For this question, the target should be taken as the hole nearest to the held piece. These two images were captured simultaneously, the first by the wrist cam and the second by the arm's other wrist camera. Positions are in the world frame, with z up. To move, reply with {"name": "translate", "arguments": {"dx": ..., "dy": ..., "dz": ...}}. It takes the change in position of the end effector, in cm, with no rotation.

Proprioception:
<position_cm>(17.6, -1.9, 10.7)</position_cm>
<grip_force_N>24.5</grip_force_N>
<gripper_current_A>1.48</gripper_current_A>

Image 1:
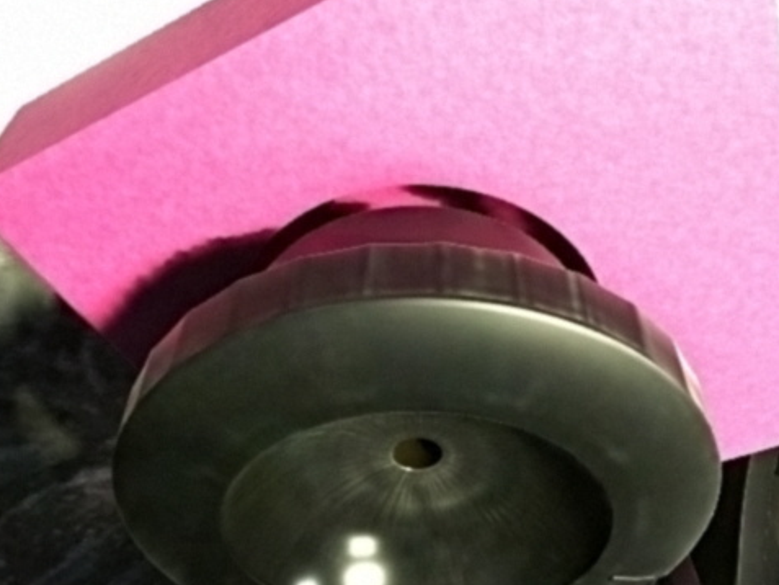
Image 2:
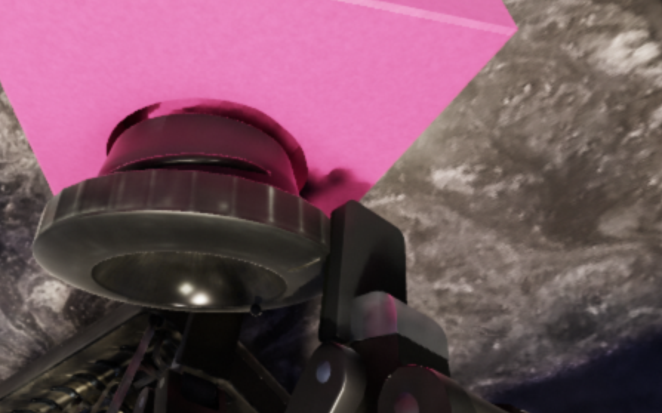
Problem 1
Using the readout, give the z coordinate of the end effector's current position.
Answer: 10.7 cm
